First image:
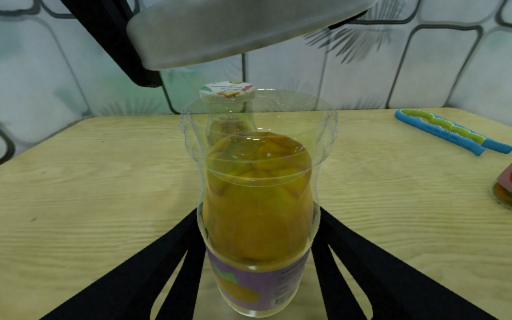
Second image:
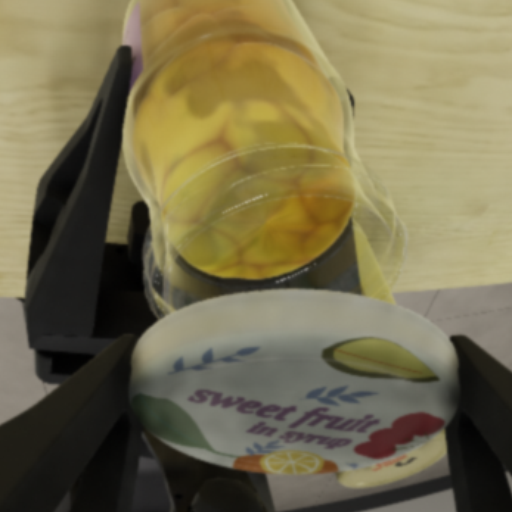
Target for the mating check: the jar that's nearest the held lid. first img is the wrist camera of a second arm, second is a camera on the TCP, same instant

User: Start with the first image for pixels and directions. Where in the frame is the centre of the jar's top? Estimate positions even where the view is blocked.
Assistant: [258, 103]
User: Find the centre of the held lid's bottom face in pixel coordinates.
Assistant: [251, 32]
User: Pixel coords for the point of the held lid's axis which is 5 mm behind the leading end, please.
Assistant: [246, 10]
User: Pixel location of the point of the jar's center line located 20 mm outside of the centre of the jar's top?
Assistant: [259, 35]
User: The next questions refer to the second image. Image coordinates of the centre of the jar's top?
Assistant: [284, 288]
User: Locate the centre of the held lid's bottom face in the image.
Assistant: [294, 382]
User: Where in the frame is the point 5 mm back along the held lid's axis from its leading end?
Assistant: [294, 405]
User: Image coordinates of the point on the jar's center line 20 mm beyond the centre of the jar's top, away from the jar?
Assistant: [310, 371]
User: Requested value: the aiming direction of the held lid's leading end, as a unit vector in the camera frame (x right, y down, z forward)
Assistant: [0.01, -0.62, 0.78]
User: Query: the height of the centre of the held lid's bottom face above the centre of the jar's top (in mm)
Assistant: 21
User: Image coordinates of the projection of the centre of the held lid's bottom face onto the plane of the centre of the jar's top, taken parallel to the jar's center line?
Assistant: [270, 296]
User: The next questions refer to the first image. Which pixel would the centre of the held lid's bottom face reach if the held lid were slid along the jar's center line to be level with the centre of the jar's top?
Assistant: [252, 106]
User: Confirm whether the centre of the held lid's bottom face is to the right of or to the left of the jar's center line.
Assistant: left
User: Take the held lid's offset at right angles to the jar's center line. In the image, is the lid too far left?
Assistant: Yes
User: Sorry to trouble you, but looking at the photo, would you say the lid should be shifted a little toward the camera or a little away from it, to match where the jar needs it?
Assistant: away
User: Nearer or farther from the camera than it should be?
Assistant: nearer
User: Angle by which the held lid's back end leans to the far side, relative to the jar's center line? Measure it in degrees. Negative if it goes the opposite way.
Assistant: -5
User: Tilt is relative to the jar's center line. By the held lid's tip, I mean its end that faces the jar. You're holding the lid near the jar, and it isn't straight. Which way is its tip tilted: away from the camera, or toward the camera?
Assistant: away
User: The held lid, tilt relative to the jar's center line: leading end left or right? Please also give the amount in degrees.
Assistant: 13 degrees right
